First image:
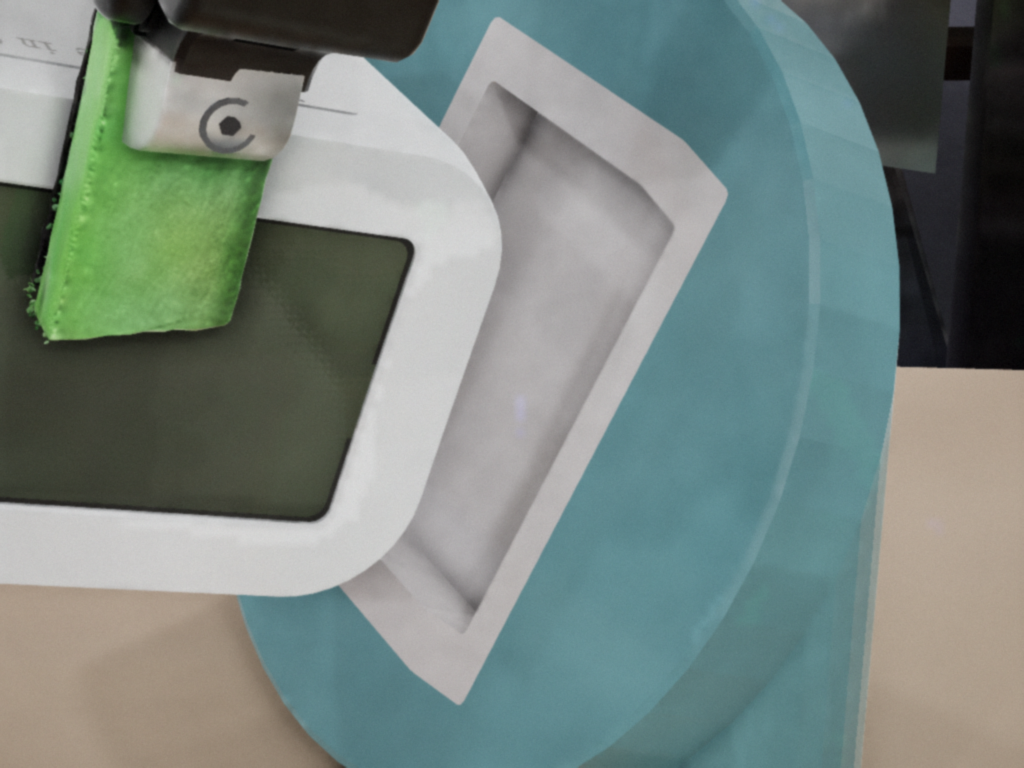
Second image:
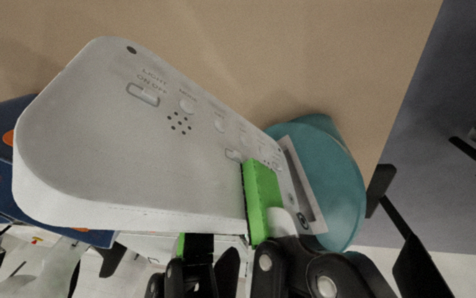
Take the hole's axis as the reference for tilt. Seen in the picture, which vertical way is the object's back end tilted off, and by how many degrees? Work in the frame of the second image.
Up, 11.1°

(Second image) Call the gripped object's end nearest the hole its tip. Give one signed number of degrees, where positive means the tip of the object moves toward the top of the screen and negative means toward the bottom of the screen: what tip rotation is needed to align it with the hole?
11.1

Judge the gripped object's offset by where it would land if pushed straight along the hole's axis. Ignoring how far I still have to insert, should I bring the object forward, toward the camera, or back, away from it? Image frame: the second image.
I should bring it back.

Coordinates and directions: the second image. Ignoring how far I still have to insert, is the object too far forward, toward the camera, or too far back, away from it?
It's too far forward.

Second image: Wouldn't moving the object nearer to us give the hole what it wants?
No

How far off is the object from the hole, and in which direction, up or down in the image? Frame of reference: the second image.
0.8 mm down

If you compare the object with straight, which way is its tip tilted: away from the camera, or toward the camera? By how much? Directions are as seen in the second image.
Away from the camera, 3.5 degrees
